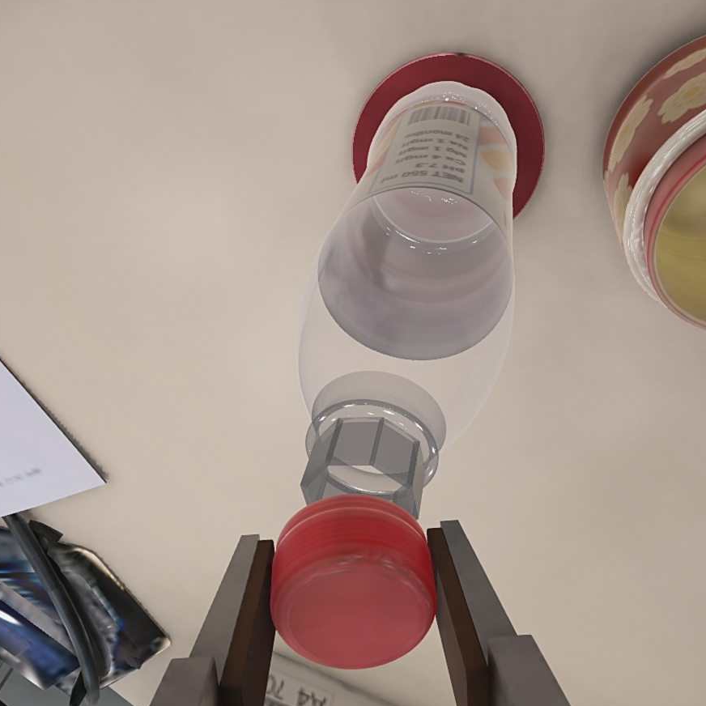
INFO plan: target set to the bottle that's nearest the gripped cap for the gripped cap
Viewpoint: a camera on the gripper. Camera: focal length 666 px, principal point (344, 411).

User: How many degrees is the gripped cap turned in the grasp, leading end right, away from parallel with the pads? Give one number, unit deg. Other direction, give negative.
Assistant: 0.4
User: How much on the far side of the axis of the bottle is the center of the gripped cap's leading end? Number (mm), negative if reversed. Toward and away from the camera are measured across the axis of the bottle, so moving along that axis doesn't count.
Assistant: 3
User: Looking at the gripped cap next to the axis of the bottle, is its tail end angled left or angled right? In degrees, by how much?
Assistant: 10.3° right
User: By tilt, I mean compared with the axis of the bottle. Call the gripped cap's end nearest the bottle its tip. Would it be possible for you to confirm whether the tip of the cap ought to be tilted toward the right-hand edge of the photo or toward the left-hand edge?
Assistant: It ought to be tilted toward the right-hand edge.
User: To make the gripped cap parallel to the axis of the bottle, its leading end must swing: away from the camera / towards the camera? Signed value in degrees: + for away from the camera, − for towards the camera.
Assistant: -12.7
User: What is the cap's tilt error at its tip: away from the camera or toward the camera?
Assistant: The tip is off by 12.7° away from the camera.
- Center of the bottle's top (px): (359, 501)
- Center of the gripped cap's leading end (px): (351, 553)
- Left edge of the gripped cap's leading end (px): (276, 544)
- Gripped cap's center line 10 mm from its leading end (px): (353, 588)
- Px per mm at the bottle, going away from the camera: 3.0
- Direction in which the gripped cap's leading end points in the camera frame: [-0.01, -0.49, 0.87]
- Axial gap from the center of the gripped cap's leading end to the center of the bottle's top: 12 mm
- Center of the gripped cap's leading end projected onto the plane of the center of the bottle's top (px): (361, 510)
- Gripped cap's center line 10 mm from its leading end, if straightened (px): (342, 593)
